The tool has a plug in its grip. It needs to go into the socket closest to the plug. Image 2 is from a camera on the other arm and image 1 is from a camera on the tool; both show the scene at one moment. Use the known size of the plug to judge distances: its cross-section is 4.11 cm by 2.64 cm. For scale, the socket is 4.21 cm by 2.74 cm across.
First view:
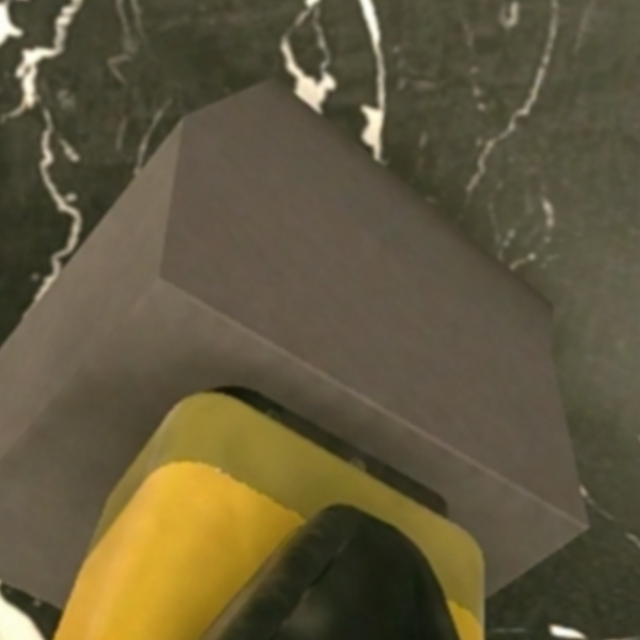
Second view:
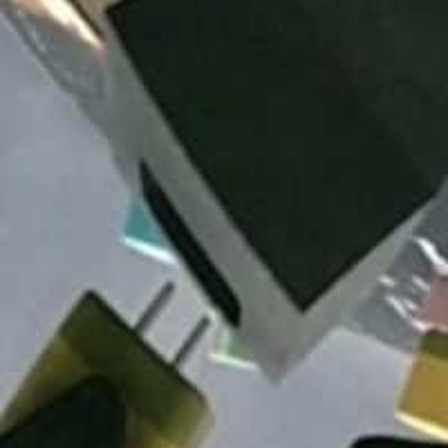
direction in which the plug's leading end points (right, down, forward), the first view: [0.18, -0.55, 0.81]
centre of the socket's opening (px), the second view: [186, 247]
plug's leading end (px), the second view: [191, 301]
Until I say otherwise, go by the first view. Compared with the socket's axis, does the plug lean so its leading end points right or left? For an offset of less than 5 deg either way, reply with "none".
right
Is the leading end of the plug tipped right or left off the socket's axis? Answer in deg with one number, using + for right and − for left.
+6.7
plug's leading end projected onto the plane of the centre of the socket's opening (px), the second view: [203, 289]
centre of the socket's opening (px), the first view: [288, 497]
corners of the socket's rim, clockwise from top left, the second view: [137, 147], [243, 302], [238, 335], [141, 199]
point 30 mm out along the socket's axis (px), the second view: [94, 332]
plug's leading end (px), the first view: [309, 443]
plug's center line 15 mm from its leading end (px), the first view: [294, 520]
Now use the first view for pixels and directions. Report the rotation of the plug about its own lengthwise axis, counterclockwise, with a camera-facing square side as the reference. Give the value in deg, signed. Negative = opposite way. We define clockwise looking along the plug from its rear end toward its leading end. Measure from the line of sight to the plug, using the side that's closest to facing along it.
-23.7
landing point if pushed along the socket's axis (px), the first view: [309, 420]
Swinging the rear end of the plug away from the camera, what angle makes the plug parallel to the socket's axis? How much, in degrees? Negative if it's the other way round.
+7.4
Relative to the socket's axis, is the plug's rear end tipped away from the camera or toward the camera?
toward
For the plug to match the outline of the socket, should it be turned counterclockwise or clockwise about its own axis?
clockwise
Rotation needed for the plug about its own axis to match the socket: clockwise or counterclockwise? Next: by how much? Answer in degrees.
clockwise, 6.2 deg
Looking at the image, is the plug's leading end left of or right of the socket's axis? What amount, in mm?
right, 3 mm
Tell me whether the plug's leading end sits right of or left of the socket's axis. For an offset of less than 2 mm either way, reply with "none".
right
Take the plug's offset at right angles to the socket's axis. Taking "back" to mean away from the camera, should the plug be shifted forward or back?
back
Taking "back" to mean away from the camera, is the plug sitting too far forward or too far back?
too far forward
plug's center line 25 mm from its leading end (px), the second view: [132, 384]
